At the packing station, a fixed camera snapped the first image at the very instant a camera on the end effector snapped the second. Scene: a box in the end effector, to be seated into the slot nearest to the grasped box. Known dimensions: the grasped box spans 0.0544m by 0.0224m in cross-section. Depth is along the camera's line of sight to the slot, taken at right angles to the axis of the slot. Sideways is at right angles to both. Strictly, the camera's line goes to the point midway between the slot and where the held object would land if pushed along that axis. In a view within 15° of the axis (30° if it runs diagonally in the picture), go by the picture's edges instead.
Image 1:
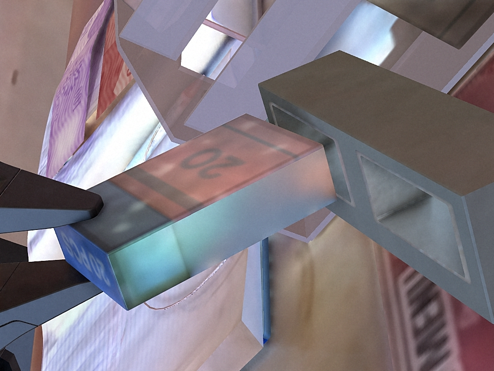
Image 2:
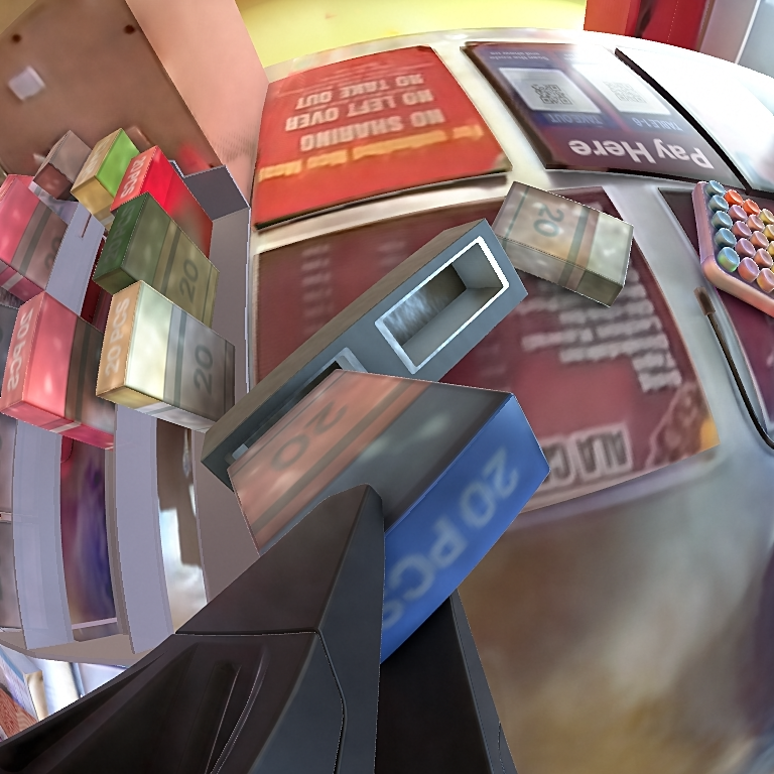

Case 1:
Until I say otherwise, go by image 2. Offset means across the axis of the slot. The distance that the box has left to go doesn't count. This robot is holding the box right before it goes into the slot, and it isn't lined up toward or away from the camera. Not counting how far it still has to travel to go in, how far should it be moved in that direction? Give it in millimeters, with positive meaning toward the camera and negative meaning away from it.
+0.7 mm
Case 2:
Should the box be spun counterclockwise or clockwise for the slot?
Counterclockwise
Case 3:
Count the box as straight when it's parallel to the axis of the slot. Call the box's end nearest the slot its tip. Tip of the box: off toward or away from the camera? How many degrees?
Away, 2°
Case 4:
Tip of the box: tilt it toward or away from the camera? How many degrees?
Toward, 2°
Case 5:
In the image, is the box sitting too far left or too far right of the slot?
Left
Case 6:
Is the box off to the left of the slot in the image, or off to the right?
It's off to the left.
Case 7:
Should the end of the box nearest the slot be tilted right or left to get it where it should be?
right
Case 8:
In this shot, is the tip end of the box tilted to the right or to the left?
It's tilted to the left.
